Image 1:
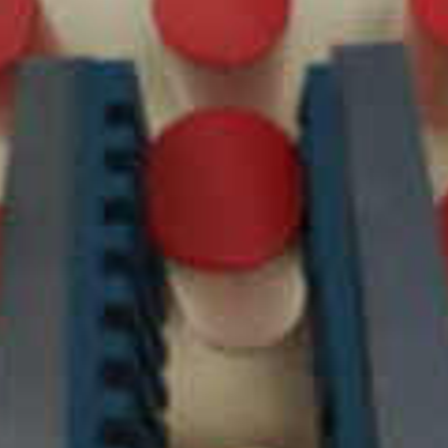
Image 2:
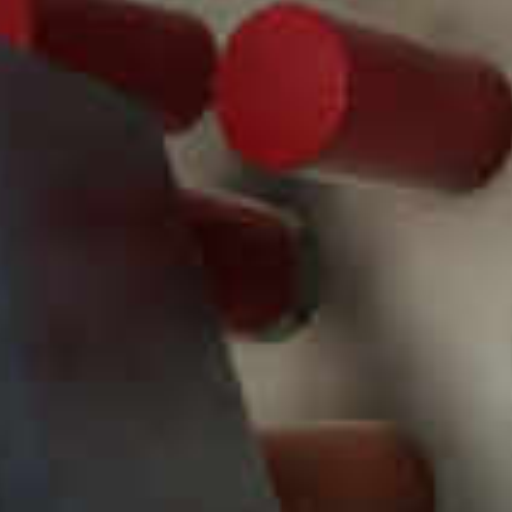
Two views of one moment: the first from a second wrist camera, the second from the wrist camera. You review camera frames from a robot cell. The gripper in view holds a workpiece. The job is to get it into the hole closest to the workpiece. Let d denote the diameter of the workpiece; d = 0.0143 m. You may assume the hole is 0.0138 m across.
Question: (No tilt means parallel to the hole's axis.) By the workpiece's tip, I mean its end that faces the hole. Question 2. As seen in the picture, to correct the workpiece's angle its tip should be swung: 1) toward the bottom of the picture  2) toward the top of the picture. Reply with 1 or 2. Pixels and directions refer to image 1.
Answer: 2
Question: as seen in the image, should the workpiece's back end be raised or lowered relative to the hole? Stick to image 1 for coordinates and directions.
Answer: it should be lowered.
